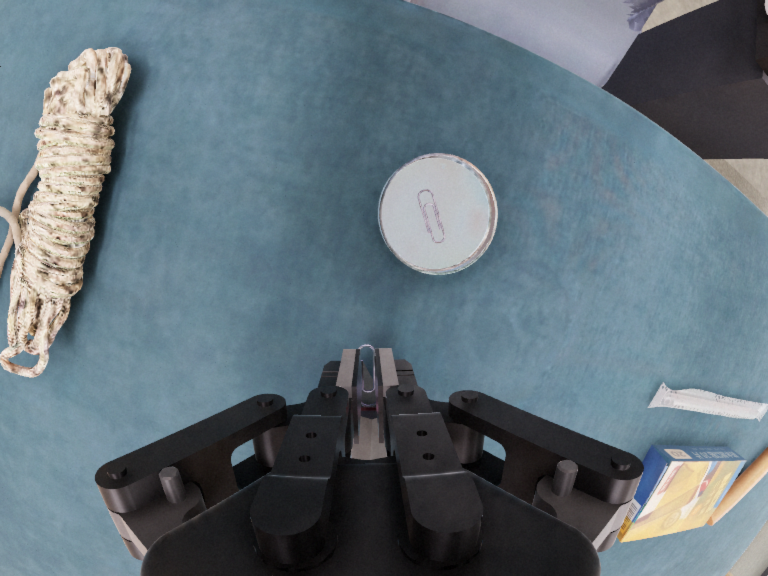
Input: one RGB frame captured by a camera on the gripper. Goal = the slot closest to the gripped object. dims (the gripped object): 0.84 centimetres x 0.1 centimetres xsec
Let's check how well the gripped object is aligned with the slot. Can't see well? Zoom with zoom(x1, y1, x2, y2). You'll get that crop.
zoom(320, 330, 420, 430)
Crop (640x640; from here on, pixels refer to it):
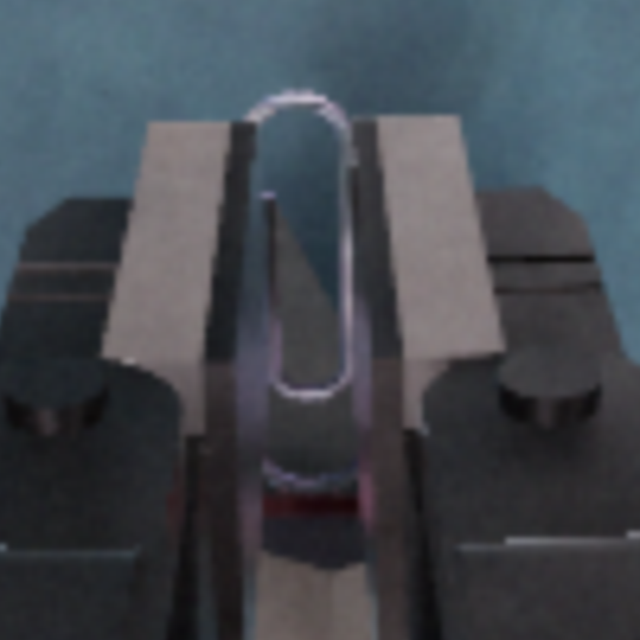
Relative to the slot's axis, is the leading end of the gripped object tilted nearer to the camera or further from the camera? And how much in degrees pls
1° nearer
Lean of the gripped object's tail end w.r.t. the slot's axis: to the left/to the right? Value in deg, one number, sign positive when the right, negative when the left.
-4
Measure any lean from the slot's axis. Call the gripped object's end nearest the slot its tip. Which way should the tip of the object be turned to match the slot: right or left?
Left
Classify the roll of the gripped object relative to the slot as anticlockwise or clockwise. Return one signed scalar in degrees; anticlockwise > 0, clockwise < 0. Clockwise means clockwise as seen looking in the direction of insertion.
-1
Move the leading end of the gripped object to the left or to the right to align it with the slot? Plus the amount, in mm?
1 mm right
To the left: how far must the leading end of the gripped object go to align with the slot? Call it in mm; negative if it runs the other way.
-1
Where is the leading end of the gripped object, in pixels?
x=314, y=492
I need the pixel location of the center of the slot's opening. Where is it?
x=323, y=505
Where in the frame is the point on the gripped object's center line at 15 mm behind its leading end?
x=307, y=290
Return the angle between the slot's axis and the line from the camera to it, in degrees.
60
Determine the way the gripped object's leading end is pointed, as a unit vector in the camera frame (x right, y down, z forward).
[0.02, 0.98, 0.20]
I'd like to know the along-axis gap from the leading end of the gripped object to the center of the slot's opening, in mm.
0
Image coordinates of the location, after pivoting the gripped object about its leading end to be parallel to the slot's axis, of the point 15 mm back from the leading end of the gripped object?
x=324, y=292
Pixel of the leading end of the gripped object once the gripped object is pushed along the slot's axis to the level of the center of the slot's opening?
x=314, y=493
